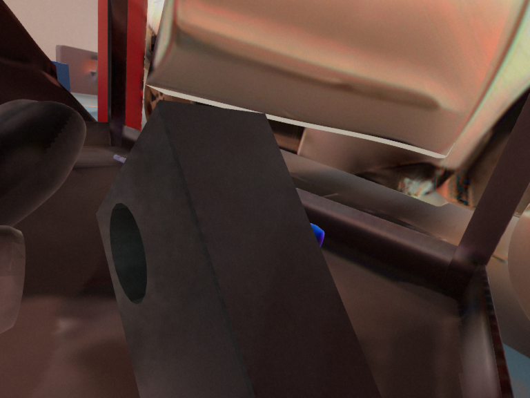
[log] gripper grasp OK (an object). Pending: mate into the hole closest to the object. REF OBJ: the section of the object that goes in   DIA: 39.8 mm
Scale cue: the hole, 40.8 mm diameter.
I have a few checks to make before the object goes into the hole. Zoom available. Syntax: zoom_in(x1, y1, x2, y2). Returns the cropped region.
zoom_in(0, 138, 260, 398)
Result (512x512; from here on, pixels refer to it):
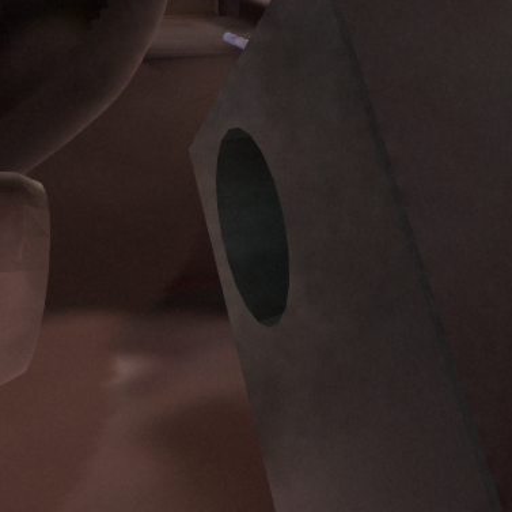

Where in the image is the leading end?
[28, 275]

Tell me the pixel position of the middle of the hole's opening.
[248, 226]

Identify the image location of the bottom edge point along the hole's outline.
[267, 327]

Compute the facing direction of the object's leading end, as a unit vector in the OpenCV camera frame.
[0.65, 0.10, 0.75]

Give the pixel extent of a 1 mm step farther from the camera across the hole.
1.6

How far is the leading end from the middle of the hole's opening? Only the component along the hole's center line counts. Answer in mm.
34 mm

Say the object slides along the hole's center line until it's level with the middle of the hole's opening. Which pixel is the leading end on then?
[216, 232]

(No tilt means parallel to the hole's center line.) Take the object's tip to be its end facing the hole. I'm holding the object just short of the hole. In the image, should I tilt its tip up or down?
Up

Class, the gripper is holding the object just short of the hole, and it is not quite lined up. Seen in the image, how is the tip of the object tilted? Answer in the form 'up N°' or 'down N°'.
down 11°

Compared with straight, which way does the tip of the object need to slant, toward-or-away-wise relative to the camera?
Toward the camera

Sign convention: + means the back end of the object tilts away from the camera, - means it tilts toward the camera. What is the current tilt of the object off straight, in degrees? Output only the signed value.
-7

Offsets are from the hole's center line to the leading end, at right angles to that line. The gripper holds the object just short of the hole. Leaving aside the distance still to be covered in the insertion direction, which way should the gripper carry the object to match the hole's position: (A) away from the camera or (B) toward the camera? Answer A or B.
B

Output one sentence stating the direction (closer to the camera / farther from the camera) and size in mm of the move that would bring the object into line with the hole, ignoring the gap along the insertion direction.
Move it 24 mm closer to the camera.
